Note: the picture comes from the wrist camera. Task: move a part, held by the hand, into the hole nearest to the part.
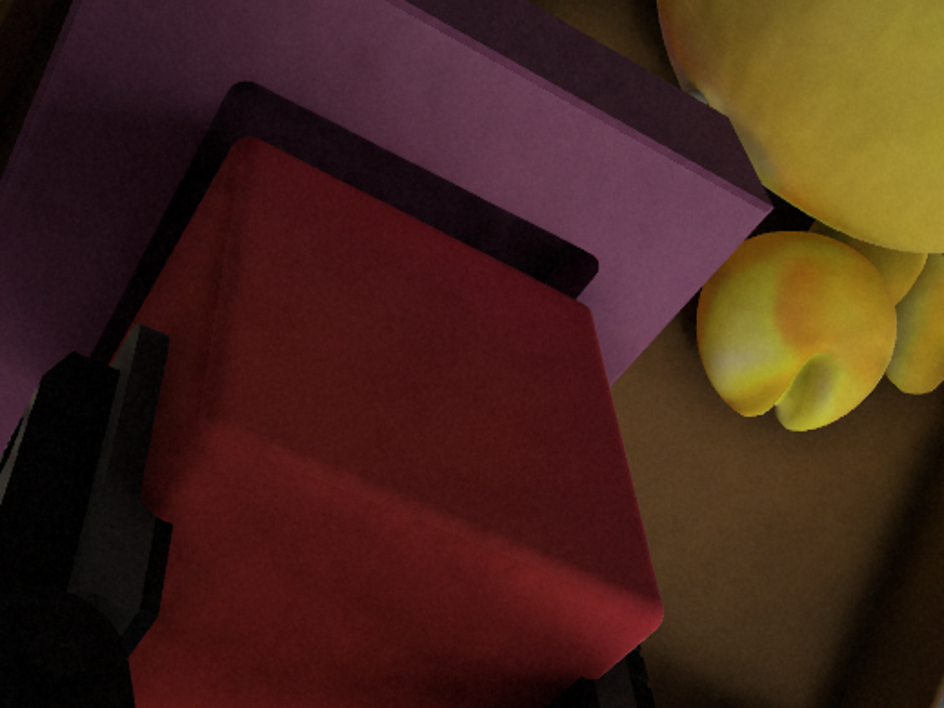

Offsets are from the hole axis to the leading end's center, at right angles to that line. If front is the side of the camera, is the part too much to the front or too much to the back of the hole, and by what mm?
Too much to the back, 4 mm.
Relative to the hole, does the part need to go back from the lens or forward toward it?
Forward toward the lens, 4 mm.
